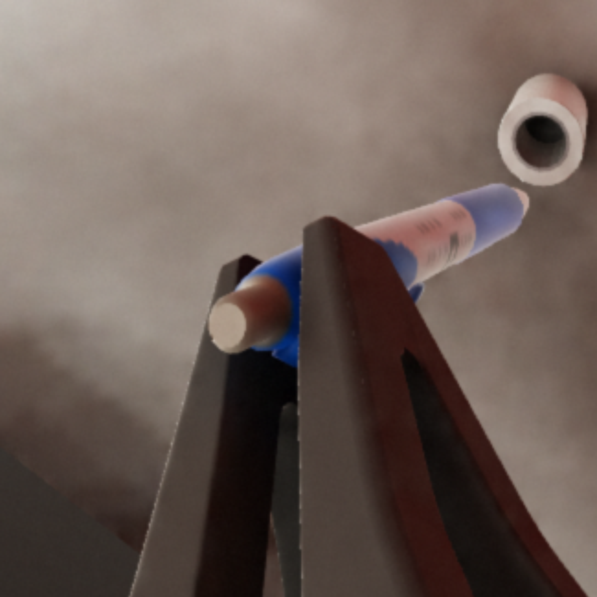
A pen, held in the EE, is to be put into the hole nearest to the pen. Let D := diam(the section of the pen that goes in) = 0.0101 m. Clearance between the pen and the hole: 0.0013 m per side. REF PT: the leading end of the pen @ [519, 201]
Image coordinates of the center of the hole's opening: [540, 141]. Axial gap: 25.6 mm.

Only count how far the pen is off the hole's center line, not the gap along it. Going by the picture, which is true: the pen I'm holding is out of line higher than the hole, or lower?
lower
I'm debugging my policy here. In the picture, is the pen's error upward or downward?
Downward
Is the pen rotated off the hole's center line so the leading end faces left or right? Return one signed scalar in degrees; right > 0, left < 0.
+6
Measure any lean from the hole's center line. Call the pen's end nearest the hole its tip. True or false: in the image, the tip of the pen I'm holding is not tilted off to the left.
True
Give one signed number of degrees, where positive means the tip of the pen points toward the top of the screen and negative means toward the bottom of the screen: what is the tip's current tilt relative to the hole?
-10
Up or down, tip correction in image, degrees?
Up 10°
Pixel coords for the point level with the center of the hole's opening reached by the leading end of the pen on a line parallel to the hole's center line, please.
[528, 172]
